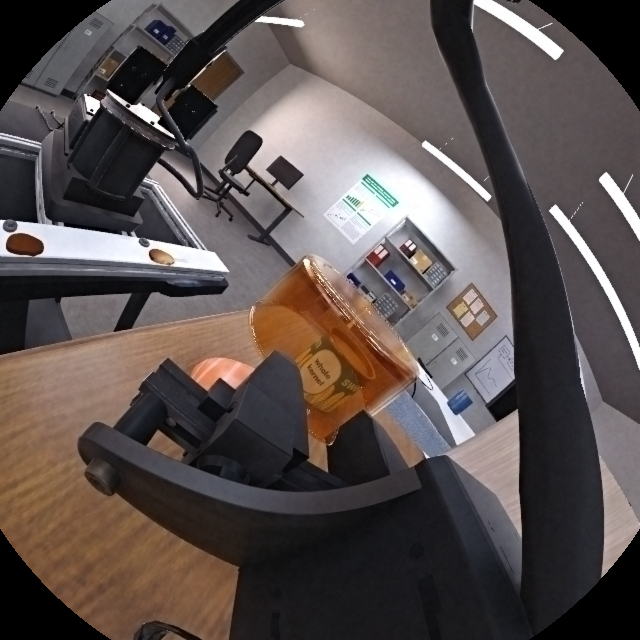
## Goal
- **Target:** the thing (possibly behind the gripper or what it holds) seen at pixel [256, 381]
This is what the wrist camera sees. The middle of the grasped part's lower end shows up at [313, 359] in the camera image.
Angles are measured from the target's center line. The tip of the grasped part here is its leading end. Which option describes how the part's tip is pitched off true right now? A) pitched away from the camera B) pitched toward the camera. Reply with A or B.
A
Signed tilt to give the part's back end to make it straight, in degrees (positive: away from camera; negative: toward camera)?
+2°
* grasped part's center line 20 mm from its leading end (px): [341, 335]
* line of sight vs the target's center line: 56 degrees
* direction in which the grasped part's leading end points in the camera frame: [-0.70, 0.66, 0.28]
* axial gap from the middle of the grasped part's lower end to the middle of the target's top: 34.8 mm
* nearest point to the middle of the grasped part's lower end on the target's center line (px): [297, 343]
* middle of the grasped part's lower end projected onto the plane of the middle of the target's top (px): [271, 396]
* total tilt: 2 degrees
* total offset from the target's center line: 12.2 mm
